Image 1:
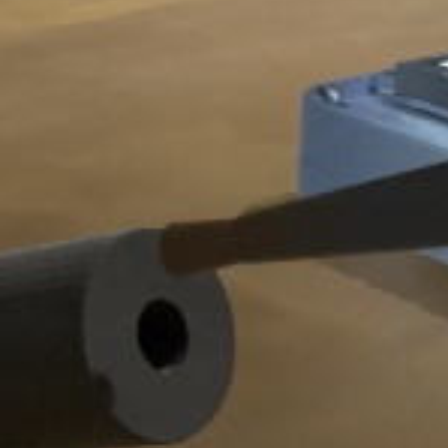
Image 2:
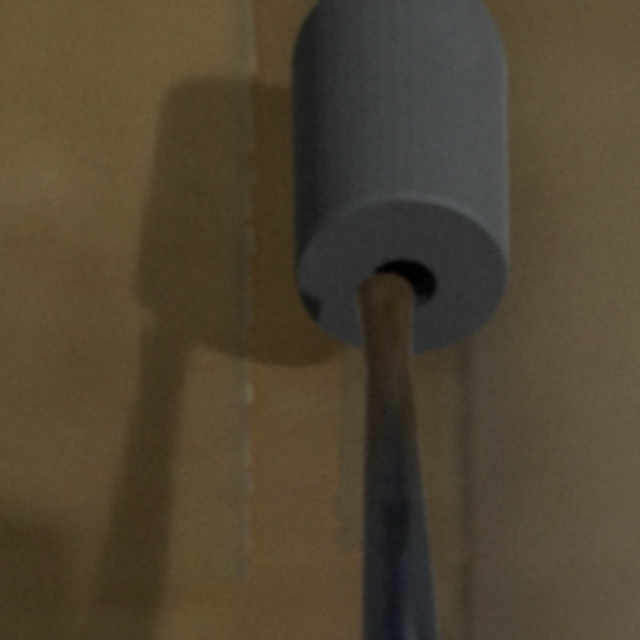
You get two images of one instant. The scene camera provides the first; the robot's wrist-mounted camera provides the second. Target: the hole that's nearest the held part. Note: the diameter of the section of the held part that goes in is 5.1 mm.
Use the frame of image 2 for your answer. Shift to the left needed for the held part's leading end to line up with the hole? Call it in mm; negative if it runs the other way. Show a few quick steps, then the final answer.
Leading end at [384, 294], hole at [401, 286]
Gap along the axis ≈ 6.4 mm
Pushed straight in, it lands at [383, 222]
Its miss has a component of 17.5 px to the left
Scale that way ≈ 10.7 px/mm
Offset = 17.5 / 10.7 = 1.6 mm
Final answer: -1.6
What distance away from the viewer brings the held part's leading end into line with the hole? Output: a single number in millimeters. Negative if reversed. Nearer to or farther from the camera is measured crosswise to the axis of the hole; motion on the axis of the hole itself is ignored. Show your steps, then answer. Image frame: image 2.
Image 2: leading end at [384, 294], hole at [401, 286]
Image 1: leading end at [178, 250], hole at [163, 334]
Let g be the gap along the axis, d the offset away from image 2's camera, and s the offset to the right in image 2
s ≈ -1.6 mm
In image 2 it looks 0.5 mm out along the axis: 0.81 g + 0.59 d + 0.01 s = 0.5
In image 1 it looks -7.4 mm across the axis (down is positive): 0.98 d - 0.2 s = -7.4
Solving: g = 6.4 mm, d = -7.9 mm
Final answer: 7.9
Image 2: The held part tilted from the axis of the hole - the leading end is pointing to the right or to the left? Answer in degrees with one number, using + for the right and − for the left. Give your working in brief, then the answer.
Leading end at [384, 294]
20 mm back along its center line: [390, 521]
If it were straight, that would be at [388, 520]
The difference has a component of 2.4 px to the right
At about 11.15 px/mm, that's 2.4 / 11.15 = 0.2 mm
Its rear end leans asin(0.2 / 20) = 1° that way, so its leading end points to the left
Final answer: -1
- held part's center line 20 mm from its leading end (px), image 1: [354, 221]
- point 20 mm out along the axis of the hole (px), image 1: [327, 312]
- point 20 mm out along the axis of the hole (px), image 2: [405, 492]
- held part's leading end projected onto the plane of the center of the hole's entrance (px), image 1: [128, 259]
